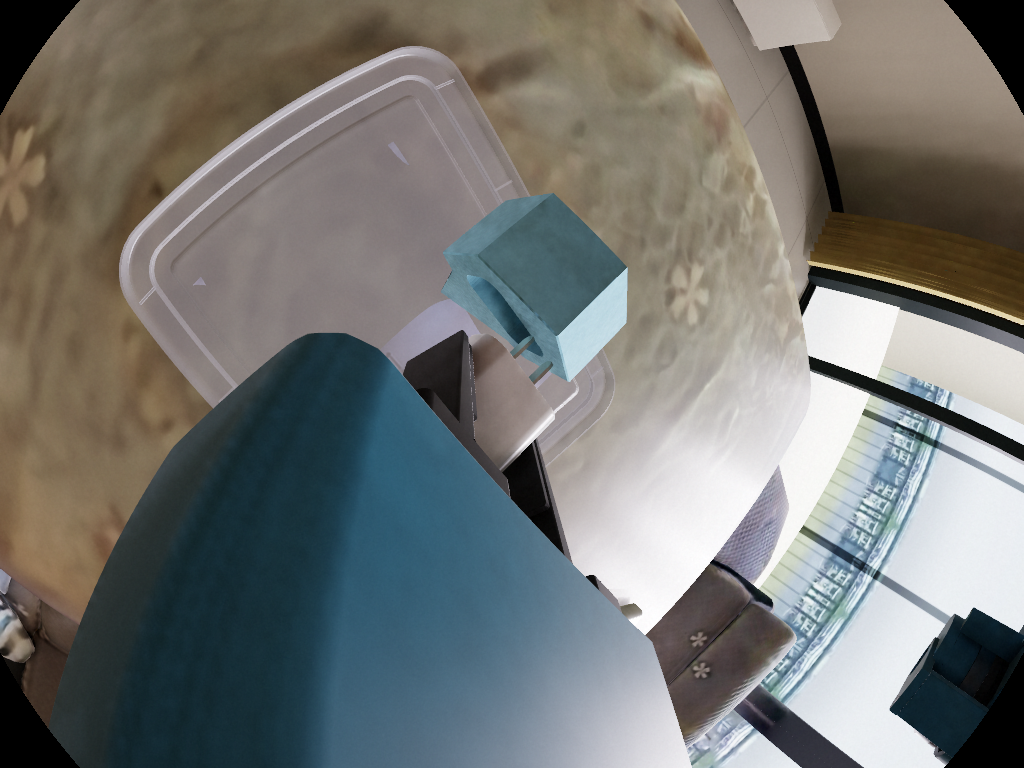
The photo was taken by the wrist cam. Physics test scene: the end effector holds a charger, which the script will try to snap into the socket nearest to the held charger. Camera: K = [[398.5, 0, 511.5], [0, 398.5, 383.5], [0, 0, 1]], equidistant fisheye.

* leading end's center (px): (541, 349)
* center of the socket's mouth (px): (504, 316)
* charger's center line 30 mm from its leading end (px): (486, 402)
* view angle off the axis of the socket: 77 degrees
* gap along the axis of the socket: 1.3 mm
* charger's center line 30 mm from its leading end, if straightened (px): (486, 404)
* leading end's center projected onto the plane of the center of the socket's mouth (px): (544, 347)
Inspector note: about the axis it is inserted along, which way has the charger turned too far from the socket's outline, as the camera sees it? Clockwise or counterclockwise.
counterclockwise
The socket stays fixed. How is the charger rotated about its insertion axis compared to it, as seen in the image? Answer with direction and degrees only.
counterclockwise 12 degrees
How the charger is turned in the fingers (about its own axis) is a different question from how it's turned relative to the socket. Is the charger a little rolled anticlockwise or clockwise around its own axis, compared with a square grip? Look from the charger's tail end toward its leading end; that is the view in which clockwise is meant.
anticlockwise
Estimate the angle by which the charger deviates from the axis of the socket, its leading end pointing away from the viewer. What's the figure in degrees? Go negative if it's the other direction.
8
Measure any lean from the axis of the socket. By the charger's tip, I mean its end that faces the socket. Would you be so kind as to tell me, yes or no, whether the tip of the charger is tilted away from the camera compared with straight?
Yes
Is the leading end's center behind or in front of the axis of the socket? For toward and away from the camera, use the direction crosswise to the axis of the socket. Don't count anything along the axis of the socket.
in front
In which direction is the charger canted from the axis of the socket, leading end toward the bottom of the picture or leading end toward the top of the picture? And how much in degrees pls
down, 1 degree
